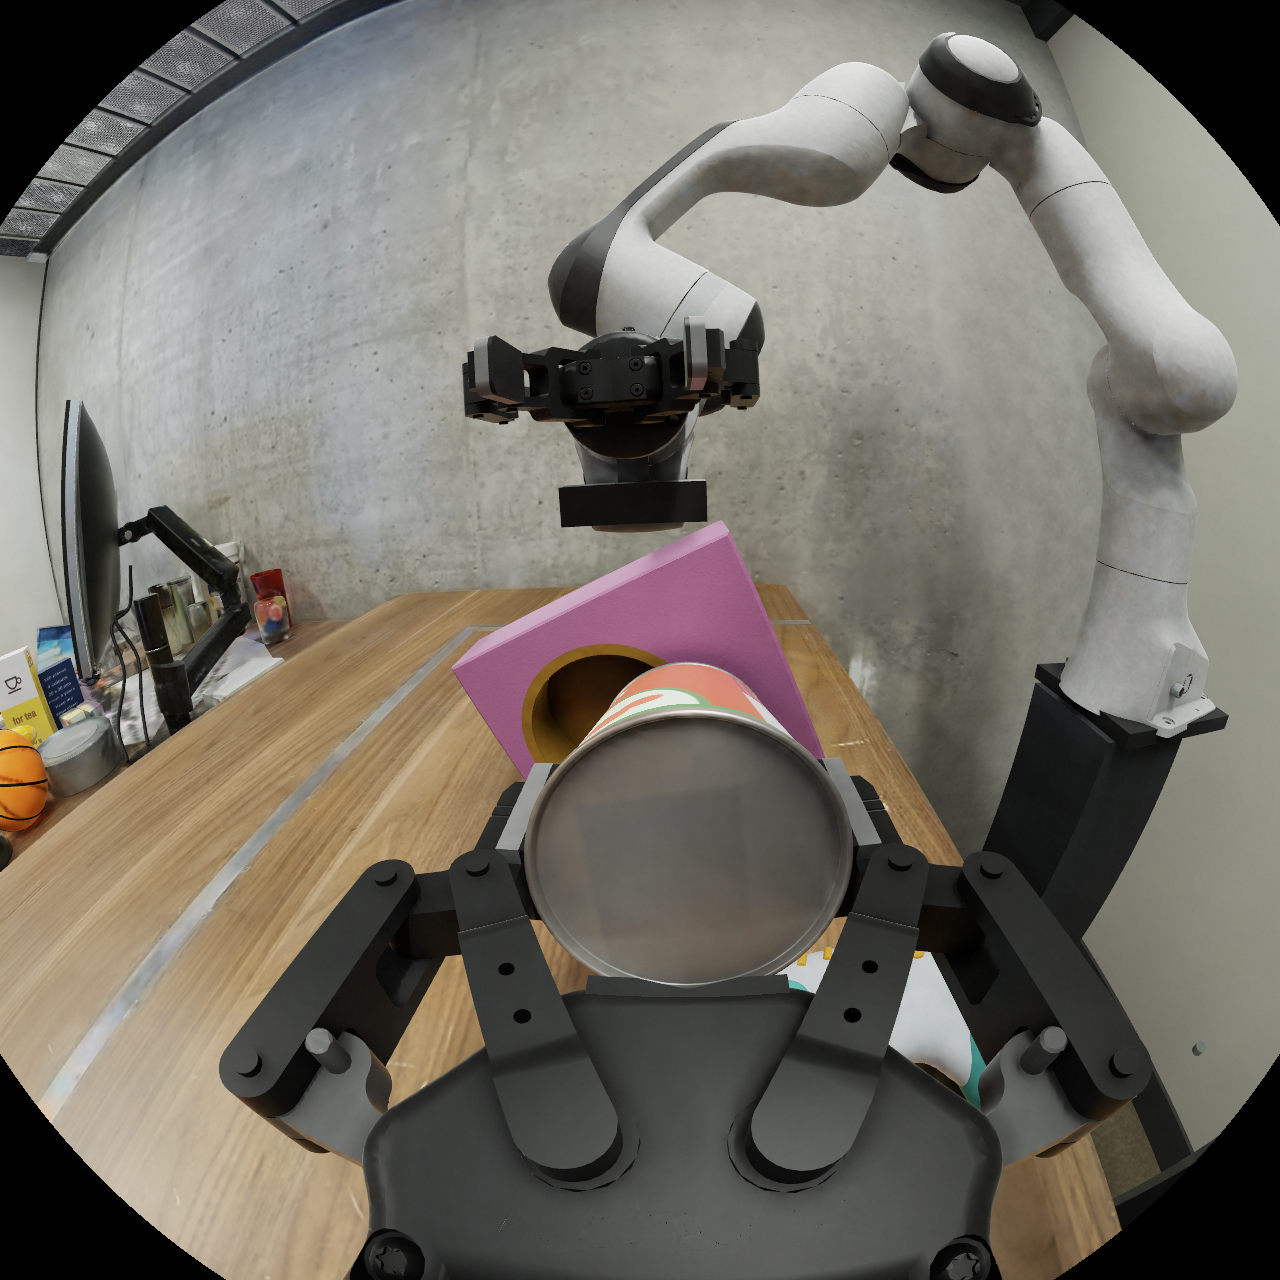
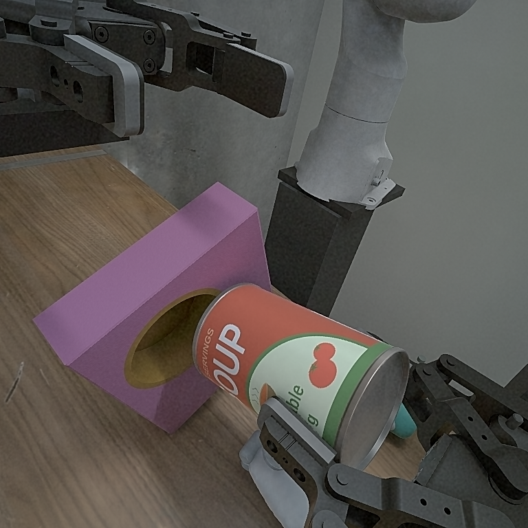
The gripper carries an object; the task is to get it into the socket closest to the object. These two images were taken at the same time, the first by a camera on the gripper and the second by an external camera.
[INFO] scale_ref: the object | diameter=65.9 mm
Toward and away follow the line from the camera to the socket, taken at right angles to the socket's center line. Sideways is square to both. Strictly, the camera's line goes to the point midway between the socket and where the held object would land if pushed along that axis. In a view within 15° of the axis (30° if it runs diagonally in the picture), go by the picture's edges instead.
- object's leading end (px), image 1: [686, 748]
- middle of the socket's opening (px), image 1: [611, 730]
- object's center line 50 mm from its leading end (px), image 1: [687, 790]
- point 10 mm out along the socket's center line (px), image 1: [608, 743]
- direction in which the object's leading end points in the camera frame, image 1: [0.08, -0.04, 1.00]
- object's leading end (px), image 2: [233, 331]
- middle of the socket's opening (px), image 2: [181, 339]
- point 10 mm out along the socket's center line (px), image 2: [191, 349]
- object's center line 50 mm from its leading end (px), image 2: [294, 366]
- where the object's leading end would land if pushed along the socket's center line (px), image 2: [218, 317]
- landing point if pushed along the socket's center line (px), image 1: [685, 729]

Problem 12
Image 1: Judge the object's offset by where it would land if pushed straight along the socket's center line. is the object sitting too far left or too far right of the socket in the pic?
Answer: too far right

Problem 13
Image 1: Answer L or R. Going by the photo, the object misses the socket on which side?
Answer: R

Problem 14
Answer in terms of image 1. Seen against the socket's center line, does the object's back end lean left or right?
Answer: left

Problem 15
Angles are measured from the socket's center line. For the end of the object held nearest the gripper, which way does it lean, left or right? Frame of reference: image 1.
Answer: left

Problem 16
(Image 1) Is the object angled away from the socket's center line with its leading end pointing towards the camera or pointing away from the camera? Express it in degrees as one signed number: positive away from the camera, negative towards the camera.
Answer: 17

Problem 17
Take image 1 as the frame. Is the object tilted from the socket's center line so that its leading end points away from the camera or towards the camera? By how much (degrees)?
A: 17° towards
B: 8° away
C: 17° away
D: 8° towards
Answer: C

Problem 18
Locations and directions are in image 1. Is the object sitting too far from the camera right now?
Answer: No

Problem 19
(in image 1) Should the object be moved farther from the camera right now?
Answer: Yes

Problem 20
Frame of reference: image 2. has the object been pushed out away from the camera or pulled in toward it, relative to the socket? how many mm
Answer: pushed out away from the camera, 15.8 mm

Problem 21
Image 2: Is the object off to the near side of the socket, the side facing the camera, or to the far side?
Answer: far
